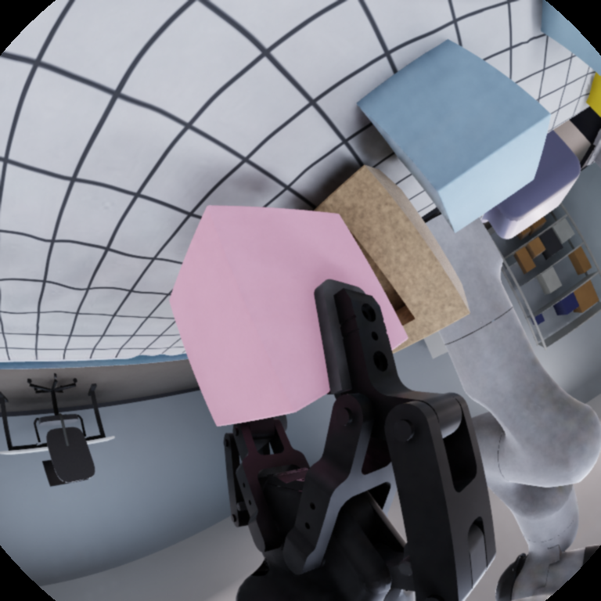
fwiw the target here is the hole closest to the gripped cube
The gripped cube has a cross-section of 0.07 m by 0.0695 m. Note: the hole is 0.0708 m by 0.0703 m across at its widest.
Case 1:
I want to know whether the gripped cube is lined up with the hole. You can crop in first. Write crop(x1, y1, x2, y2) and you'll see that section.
crop(170, 130, 520, 480)
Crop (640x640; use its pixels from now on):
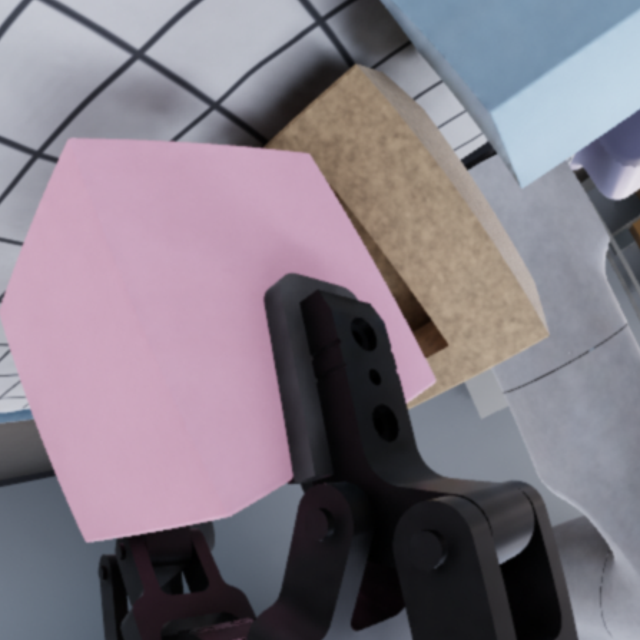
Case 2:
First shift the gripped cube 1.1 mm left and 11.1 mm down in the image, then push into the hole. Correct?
No. Tilt the gripped cube's tail end 20.5° right and 8.5° down in the image, pivoting on its leading end. Then make that move, and push it straight in.
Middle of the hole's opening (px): (311, 314)
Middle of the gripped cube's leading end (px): (288, 319)
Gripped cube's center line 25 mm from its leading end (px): (227, 337)
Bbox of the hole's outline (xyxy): [189, 175, 449, 423]
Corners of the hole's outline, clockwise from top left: (189, 288), (323, 175), (449, 345), (299, 423)
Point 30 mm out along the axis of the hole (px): (280, 354)
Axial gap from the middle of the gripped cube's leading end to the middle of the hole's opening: 27.5 mm
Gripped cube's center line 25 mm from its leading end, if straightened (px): (254, 360)
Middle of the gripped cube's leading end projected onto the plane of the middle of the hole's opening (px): (316, 286)
